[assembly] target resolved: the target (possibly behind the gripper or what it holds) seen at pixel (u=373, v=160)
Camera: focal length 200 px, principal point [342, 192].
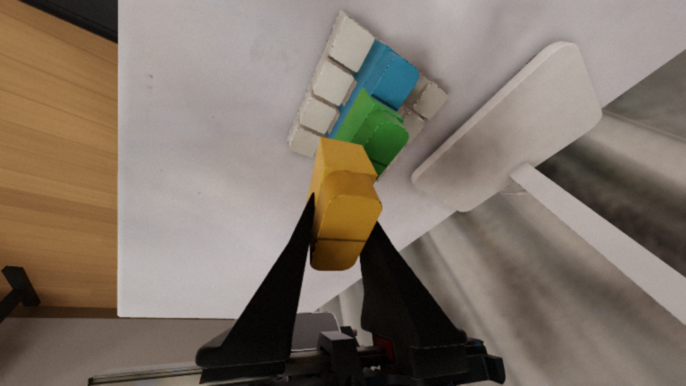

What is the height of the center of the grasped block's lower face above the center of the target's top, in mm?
3.5 mm

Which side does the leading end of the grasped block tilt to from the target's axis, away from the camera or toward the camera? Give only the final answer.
away

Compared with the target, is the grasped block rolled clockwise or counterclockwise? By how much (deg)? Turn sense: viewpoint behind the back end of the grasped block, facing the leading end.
counterclockwise, 14 degrees

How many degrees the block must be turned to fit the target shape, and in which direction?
14° clockwise

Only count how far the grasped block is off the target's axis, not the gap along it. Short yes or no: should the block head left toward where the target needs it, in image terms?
No

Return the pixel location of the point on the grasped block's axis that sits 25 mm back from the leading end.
[335, 200]

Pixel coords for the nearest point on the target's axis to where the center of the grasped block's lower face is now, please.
[375, 163]

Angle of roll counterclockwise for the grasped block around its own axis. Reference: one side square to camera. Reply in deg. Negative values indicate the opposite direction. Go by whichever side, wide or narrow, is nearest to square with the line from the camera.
-22

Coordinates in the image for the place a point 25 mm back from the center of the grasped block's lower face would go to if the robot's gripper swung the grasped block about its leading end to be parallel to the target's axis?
[335, 203]

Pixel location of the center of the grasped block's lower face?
[331, 179]

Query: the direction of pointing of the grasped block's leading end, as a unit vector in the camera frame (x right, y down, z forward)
[-0.15, -0.62, 0.77]

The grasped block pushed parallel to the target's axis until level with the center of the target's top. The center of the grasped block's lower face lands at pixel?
[330, 176]
